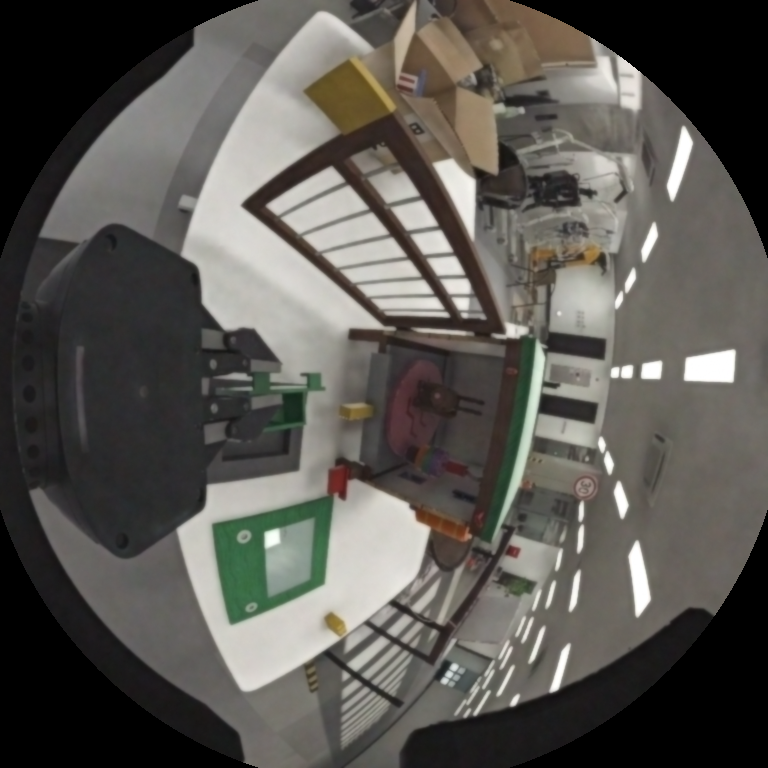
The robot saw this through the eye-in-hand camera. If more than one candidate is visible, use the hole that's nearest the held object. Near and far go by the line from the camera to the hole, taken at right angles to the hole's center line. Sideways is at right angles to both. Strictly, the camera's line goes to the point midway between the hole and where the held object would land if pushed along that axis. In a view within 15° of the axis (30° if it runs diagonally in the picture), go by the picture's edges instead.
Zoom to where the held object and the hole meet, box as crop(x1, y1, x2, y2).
crop(180, 300, 380, 500)
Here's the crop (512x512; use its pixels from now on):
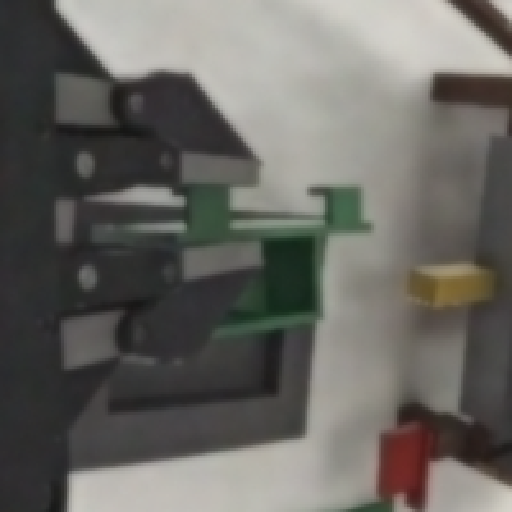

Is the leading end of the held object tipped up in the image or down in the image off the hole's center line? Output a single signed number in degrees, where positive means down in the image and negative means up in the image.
+9.6

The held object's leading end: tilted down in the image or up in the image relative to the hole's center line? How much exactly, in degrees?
down, 9.6 degrees

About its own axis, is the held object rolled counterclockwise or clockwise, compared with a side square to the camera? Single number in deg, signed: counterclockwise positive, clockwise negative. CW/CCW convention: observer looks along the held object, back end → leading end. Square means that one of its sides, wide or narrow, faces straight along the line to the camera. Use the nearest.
+10.6

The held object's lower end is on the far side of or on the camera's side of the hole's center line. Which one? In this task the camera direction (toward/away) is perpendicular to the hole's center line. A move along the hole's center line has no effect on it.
camera's side

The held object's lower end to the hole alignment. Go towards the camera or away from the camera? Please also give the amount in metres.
away, 0.0279 m

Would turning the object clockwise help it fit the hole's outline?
Yes.

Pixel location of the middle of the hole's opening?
[200, 355]

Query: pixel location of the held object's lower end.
[185, 273]

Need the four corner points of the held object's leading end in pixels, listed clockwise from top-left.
[90, 227], [264, 220], [268, 310], [97, 334]

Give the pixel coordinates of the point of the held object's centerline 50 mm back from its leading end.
[279, 284]

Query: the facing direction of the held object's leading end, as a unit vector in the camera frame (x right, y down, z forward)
[-0.83, 0.00, 0.55]

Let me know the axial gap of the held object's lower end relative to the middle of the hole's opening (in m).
0.0117 m

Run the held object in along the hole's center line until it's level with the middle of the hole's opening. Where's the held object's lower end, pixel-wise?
[170, 265]
